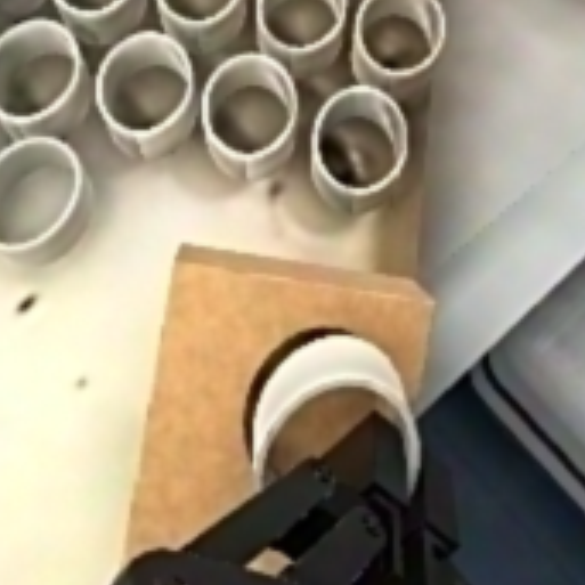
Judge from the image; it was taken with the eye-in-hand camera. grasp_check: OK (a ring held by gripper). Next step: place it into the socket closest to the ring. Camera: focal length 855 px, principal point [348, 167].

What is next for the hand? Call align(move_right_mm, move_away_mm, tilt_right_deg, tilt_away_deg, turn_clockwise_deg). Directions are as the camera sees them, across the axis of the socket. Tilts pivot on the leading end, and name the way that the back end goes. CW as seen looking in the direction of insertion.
align(-2.0, 2.2, 4, -8, 0)
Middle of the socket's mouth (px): [315, 411]
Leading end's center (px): [328, 420]
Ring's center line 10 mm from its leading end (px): [333, 447]
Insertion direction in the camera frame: [-0.13, -0.06, 0.99]
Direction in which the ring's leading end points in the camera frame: [-0.10, -0.20, 0.97]
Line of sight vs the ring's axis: 28°
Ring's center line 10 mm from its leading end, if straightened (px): [334, 439]
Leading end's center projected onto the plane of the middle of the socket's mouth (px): [322, 398]
